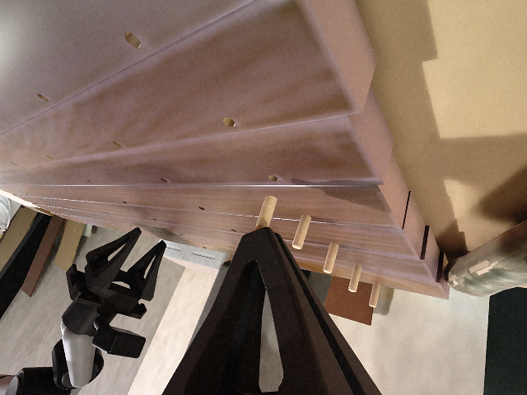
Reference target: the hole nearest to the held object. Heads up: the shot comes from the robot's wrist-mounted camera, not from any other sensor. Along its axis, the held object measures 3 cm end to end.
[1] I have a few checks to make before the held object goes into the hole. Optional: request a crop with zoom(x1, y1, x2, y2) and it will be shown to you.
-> zoom(240, 140, 340, 240)
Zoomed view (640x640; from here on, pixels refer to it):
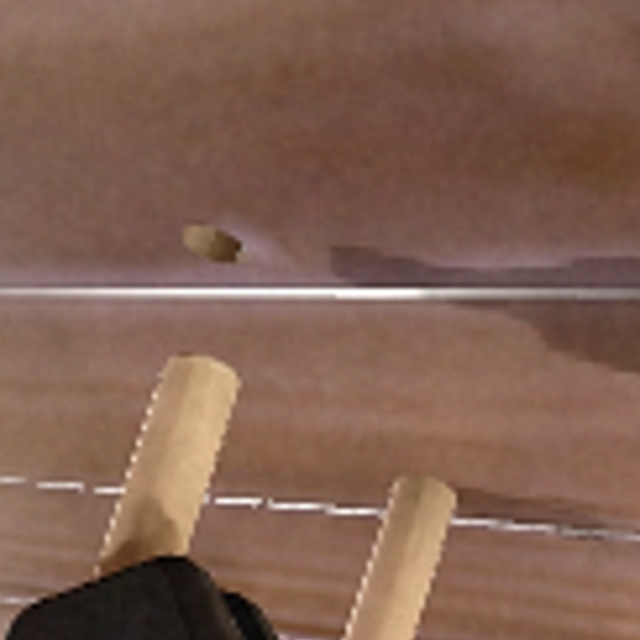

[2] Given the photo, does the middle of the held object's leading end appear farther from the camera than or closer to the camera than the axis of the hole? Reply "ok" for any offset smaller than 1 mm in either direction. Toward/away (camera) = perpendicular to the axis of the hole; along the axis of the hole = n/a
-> Closer

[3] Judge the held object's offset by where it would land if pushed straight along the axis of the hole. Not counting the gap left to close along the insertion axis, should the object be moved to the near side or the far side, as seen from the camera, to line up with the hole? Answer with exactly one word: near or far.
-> far

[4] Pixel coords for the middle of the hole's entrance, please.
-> (215, 245)

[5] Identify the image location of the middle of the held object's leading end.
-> (205, 366)

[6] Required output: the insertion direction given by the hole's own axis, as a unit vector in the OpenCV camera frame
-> [0.34, -0.87, 0.37]

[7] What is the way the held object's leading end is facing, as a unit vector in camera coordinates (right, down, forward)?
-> [0.31, -0.90, 0.32]

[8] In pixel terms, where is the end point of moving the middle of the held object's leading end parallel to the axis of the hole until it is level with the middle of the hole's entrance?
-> (251, 245)
